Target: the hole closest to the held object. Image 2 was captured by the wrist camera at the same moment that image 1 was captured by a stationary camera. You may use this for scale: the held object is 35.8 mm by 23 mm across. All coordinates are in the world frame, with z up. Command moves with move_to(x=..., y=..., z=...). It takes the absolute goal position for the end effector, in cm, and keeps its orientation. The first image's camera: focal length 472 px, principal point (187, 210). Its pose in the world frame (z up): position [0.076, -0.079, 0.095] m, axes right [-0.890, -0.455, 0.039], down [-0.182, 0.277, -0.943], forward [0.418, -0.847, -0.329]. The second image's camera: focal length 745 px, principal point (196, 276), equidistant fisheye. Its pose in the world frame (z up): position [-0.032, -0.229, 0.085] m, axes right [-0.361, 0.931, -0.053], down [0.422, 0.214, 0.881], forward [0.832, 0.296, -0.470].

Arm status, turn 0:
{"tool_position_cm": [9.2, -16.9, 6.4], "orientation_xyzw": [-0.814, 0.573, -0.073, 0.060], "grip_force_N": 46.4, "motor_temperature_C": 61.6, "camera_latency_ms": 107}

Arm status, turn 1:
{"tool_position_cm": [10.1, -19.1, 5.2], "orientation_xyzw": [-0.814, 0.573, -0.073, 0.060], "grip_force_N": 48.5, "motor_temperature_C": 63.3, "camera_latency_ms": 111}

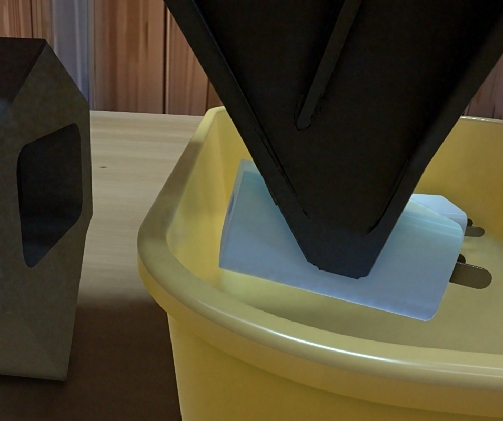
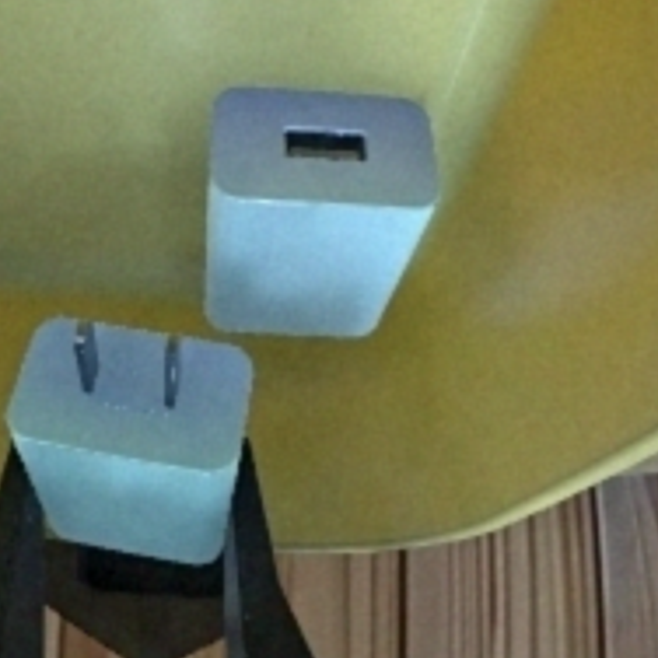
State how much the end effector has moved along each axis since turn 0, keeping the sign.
[0.9, -2.2, -1.2]

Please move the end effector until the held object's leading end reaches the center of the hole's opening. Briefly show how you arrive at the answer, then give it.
Now at [10.1, -19.1, 5.2]
Move by [4.1, 1.7, 0.2]
x: 10.1 + 4.1 = 14.2
y: -19.1 + 1.7 = -17.4
z: 5.2 + 0.2 = 5.4
So: move_to(x=14.2, y=-17.4, z=5.4)

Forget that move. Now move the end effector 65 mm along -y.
move_to(x=10.1, y=-25.6, z=5.2)
